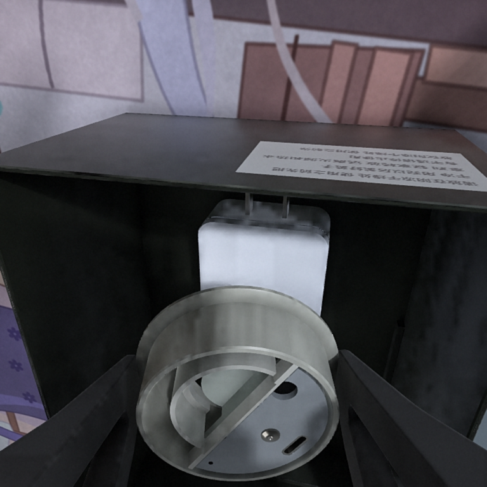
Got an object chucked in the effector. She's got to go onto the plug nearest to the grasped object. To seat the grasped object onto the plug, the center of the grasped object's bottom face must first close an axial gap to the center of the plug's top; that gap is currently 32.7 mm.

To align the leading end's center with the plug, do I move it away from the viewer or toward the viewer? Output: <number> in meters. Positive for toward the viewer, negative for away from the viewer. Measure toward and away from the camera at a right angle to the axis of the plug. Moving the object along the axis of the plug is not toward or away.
+0.0022
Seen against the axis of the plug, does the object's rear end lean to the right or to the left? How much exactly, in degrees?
right, 13.4 degrees
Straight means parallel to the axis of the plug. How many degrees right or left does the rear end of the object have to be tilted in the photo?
13.4° left.
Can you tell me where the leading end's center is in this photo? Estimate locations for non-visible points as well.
(237, 365)
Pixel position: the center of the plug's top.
(258, 295)
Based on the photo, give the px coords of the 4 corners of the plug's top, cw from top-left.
(195, 219), (331, 232), (315, 363), (202, 344)
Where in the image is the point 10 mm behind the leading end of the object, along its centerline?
(238, 393)
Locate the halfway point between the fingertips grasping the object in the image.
(238, 368)
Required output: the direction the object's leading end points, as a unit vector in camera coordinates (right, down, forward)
[-0.01, -0.48, 0.88]
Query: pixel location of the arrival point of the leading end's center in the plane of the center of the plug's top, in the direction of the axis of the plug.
(258, 300)
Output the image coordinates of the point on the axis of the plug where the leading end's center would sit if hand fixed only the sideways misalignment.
(238, 359)
